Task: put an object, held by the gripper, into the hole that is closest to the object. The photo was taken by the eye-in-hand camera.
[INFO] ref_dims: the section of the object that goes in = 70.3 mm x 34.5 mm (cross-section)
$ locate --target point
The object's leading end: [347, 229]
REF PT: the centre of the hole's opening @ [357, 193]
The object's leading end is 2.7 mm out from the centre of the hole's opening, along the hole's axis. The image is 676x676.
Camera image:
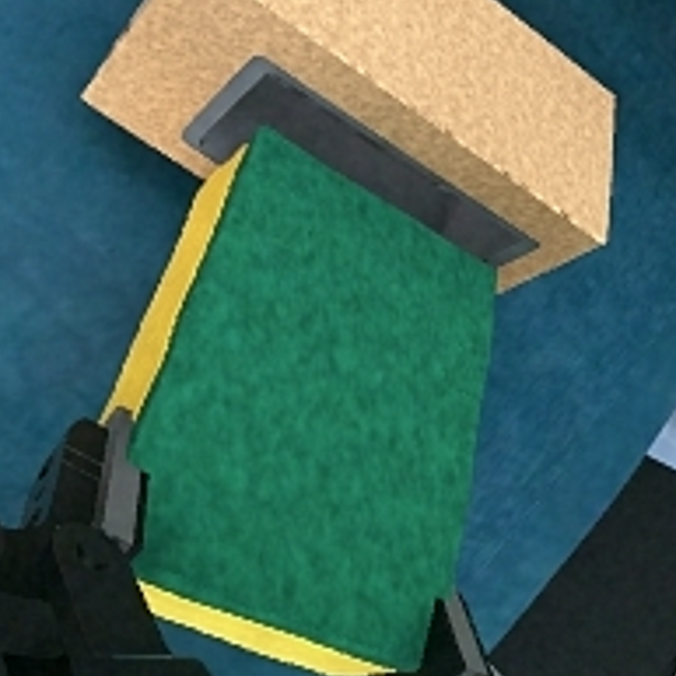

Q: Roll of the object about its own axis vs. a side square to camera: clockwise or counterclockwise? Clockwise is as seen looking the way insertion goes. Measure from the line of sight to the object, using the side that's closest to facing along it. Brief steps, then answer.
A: Across its leading end, its midline runs from [228, 155] to [454, 293]
Square to the camera, that would run from [211, 192] to [484, 263]
So it's rolled about 26° clockwise
Answer: Clockwise
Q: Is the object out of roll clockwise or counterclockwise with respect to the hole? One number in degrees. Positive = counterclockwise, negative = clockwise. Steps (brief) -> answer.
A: Across its leading end, its midline runs from [228, 155] to [454, 293]
Matched to the hole, that would run from [230, 153] to [452, 295]
So it's rolled about 1° counterclockwise
Answer: +1
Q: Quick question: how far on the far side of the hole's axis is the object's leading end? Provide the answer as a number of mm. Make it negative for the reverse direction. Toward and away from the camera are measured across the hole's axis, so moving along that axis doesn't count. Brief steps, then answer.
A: Leading end at [347, 229], hole at [357, 193]
Gap along the axis ≈ 2.7 mm
Pushed straight in, it lands at [350, 220]
Its miss has a component of 27.9 px to the far side
Scale that way ≈ 2.41 px/mm
Offset = 27.9 / 2.41 = 11.6 mm
Answer: +11.6
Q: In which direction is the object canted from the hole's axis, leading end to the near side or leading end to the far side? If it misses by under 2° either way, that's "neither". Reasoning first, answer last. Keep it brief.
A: If it were straight, the object would be seen about 56° from end-on
It's seen about 51° from end-on
Its tail end leans 56 - 51 = 5° to the near side, so its leading end points to the far side
Answer: Far side
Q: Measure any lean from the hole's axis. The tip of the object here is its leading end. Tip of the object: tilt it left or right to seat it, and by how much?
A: Right by 2°
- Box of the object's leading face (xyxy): [196, 117, 499, 317]
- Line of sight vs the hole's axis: 54°
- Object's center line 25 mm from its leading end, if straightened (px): [318, 316]
